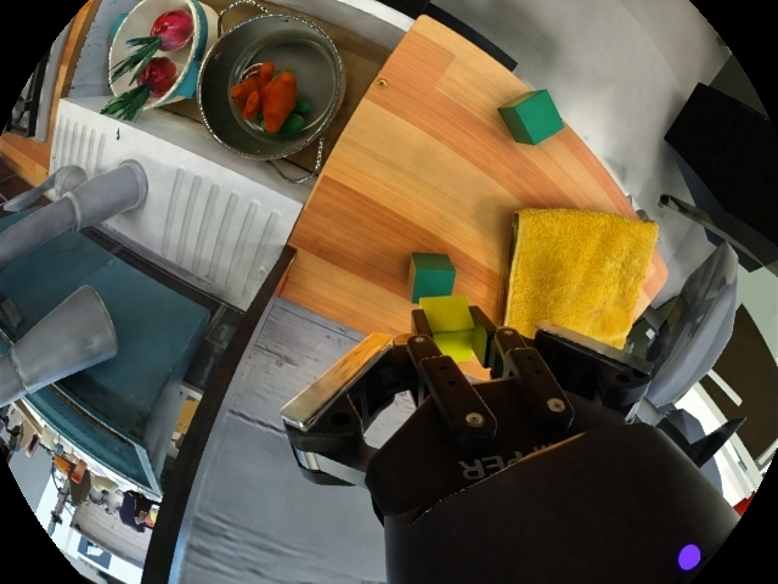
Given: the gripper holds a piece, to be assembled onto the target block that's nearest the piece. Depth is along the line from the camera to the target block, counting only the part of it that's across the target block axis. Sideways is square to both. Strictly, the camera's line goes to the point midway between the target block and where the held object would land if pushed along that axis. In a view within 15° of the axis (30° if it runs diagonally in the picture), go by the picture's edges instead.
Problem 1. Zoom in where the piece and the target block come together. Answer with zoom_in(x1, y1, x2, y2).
zoom_in(380, 250, 510, 380)
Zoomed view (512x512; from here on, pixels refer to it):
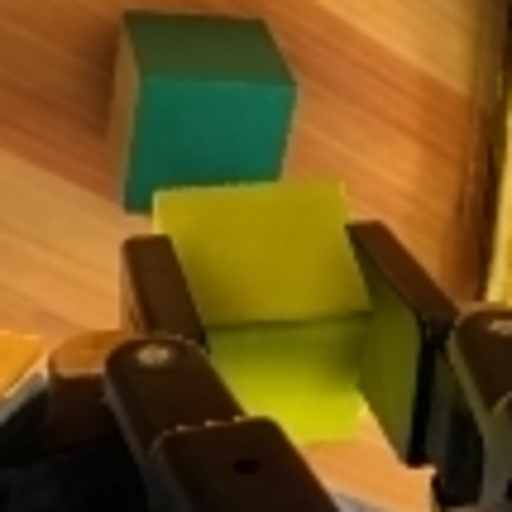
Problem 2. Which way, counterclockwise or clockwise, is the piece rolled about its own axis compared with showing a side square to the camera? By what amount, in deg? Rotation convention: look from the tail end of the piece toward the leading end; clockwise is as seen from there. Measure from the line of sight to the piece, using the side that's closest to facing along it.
Clockwise, 13°
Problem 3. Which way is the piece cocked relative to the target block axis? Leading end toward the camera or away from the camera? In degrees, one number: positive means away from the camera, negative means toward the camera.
-6
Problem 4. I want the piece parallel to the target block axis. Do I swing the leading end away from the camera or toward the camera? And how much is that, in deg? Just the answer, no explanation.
Away, 6°
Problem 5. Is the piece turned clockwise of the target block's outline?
No.
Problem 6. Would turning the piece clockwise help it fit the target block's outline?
Yes.
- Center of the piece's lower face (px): (242, 251)
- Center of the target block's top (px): (210, 151)
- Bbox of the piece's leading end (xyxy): [153, 175, 339, 319]
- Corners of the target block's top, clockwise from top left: (140, 76), (301, 84), (272, 220), (121, 215)
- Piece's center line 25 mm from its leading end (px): (269, 367)
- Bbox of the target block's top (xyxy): [121, 76, 301, 220]
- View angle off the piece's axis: 45°
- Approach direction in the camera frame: [-0.04, -0.53, 0.85]
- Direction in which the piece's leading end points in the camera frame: [-0.03, -0.63, 0.78]
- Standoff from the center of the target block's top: 28.3 mm
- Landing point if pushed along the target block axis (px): (212, 159)
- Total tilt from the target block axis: 7°
